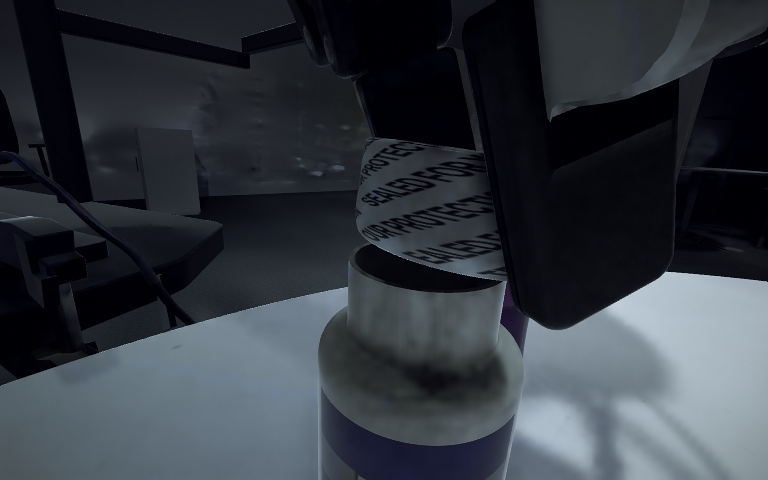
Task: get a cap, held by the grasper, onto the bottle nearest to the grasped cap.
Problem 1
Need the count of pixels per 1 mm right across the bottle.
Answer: 4.7

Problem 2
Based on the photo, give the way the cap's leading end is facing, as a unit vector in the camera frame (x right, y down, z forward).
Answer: [-0.15, 0.95, 0.26]

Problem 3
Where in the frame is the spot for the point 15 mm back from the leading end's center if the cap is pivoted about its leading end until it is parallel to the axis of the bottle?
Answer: (467, 160)

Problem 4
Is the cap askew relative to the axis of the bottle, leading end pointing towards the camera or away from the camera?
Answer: towards

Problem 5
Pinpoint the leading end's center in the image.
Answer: (457, 241)

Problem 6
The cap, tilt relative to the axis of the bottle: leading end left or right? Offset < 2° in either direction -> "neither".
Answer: left

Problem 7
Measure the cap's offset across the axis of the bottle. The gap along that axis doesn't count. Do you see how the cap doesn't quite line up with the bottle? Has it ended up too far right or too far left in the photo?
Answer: It's ended up too far right.

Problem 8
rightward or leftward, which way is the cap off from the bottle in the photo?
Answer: rightward

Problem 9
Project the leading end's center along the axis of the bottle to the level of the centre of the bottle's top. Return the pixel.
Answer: (454, 273)

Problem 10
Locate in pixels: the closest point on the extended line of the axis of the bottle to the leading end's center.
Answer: (428, 230)

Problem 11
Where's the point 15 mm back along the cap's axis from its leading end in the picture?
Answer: (475, 161)

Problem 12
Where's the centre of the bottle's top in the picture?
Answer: (426, 259)

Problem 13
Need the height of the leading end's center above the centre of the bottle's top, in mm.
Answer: 6 mm

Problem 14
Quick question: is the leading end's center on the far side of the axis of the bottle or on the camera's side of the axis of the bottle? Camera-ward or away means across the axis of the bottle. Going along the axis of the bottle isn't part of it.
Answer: camera's side

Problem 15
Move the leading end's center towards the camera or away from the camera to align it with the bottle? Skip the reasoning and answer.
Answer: away

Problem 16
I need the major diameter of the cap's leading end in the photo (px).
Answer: 222 px

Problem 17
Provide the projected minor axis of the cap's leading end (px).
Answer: 51 px
